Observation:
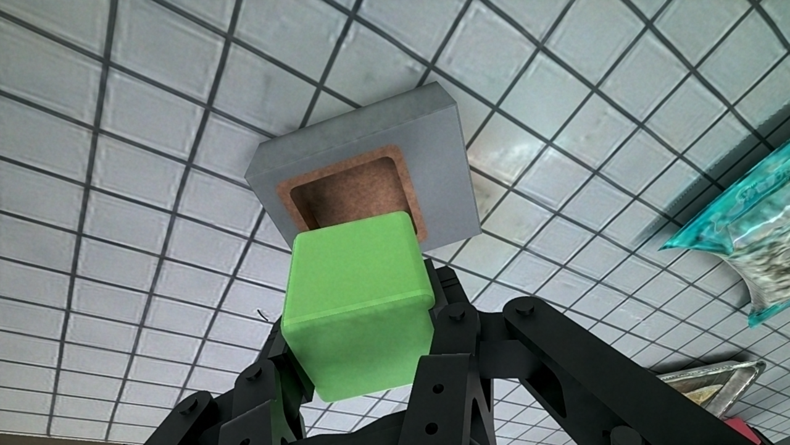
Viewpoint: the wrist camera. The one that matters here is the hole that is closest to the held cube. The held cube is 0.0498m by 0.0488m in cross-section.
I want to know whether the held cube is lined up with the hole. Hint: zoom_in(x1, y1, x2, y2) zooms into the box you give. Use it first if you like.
zoom_in(190, 105, 530, 445)
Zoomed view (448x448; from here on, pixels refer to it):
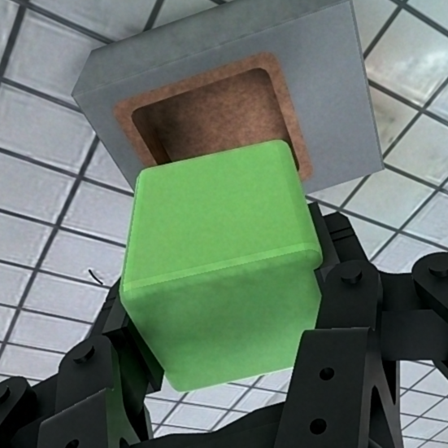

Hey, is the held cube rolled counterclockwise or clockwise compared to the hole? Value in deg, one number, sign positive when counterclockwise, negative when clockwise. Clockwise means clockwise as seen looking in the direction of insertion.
-7.1

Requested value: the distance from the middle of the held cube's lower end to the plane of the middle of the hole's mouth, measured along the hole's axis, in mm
34.8

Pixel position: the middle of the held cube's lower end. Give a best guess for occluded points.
(227, 205)

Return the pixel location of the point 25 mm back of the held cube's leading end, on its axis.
(232, 258)

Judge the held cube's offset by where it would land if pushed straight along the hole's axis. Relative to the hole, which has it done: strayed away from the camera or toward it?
away

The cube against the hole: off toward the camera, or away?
away

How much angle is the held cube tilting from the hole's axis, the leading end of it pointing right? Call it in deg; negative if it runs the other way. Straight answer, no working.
-0.3

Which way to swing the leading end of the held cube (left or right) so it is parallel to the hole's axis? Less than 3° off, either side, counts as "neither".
neither

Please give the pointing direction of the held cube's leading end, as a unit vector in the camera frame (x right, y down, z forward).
[-0.14, -0.57, 0.81]

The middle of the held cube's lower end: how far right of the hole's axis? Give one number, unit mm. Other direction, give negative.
+0.6

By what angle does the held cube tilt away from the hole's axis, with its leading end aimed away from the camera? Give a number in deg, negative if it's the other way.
+0.1

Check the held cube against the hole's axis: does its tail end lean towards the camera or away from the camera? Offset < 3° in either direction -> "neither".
neither

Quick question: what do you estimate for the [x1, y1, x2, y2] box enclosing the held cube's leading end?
[137, 135, 303, 264]

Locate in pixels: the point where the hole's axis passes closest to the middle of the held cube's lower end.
(225, 200)

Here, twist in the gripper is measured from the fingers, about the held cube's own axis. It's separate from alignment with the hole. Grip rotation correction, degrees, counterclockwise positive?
+5.7°

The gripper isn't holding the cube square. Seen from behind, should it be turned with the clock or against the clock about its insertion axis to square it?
It should be turned against the clock.

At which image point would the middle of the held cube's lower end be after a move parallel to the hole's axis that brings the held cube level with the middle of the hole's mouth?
(222, 149)
